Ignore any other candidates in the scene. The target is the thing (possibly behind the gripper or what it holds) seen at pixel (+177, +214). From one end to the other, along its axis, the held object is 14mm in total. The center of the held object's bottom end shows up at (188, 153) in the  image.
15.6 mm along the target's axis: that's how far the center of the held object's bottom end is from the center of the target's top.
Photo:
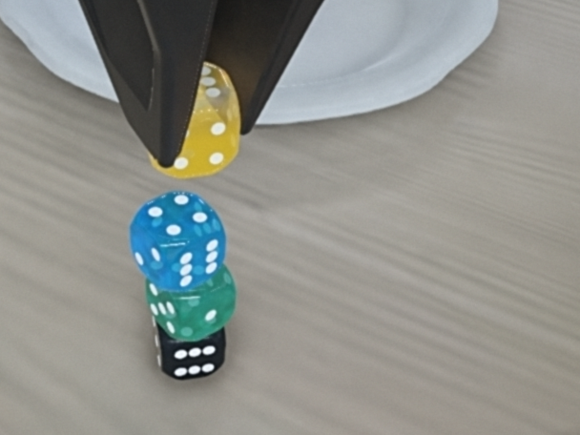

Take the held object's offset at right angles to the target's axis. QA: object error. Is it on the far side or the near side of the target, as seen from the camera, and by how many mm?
Near side, 1.9 mm

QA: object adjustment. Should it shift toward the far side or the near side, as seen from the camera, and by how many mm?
Far side, 1.9 mm
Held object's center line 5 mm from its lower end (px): (188, 129)
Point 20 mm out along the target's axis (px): (178, 125)
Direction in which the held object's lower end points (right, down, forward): [-0.03, 0.63, 0.78]
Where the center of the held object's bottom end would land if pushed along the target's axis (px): (187, 221)
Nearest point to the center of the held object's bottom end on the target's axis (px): (178, 146)
